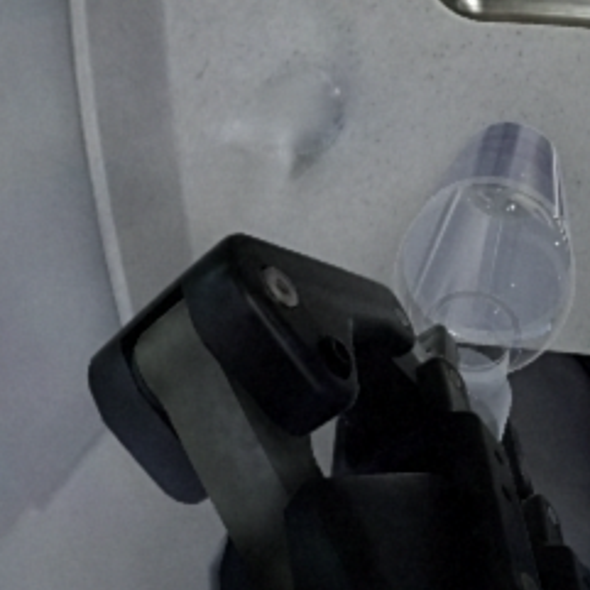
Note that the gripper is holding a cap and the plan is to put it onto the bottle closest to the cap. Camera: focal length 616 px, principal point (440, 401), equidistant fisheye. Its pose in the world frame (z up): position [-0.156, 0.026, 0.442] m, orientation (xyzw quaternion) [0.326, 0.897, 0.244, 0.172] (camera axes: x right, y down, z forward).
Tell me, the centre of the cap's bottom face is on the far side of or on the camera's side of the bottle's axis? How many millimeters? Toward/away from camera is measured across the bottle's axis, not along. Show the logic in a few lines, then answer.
Leading end at (459, 392), bottle at (471, 338)
Gap along the axis ≈ 32.2 mm
Pushed straight on, it lands at (471, 339)
Its miss has a component of 0.1 px away from the camera
Scale that way ≈ 2.72 px/mm
Offset = 0.1 / 2.72 = 0.0 mm
Answer: 0.0 mm
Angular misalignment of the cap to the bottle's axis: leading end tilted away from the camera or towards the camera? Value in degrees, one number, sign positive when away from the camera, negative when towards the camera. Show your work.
Leading end at (459, 392)
10 mm back along its center line: (450, 413)
If it were straight, that would be at (454, 413)
The difference has a component of 1.6 px away from the camera
At about 3.07 px/mm, that's 1.6 / 3.07 = 0.5 mm
Its back end leans asin(0.5 / 10) = 3° that way, so its leading end points towards the camera
Answer: -3
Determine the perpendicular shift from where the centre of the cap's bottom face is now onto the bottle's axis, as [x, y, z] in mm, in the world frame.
[0.1, -0.2, 0.0]
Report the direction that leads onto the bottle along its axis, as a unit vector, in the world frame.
[0.00, 0.00, -1.00]
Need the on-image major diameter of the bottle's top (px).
103 px
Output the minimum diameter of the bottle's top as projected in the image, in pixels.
90 px
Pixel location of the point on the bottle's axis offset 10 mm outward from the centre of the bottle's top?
(467, 353)
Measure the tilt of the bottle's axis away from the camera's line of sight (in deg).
28°
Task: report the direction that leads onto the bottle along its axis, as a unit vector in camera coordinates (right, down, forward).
[0.15, -0.55, 0.82]
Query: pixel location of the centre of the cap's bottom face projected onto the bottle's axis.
(458, 392)
